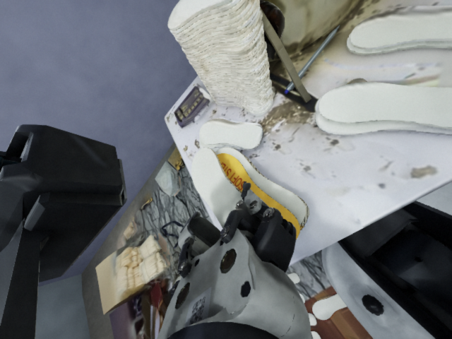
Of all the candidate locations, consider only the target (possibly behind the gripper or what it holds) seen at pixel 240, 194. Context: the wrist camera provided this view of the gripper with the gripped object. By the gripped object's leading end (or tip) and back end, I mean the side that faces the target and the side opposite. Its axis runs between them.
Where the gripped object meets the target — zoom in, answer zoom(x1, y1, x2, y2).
zoom(150, 90, 350, 290)
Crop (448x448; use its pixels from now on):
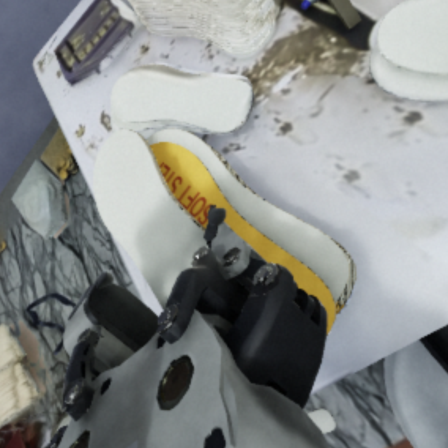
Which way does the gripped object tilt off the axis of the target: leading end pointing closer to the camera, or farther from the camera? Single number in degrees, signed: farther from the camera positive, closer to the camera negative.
-16
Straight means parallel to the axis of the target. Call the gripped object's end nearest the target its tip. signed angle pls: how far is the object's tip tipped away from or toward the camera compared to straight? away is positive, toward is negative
-16°
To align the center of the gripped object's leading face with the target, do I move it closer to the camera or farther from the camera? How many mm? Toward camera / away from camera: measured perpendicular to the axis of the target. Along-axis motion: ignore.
closer, 30.5 mm
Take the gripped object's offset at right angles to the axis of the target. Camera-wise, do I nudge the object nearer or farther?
nearer
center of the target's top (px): [203, 234]
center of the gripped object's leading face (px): [146, 218]
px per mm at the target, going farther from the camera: 1.2
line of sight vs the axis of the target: 24°
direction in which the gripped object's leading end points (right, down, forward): [0.72, 0.21, 0.66]
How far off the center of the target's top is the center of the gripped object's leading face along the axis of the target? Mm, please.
Can't tell exactly from this far: roughly 19 to 43 mm. A closer look would settle it.
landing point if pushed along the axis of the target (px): [169, 223]
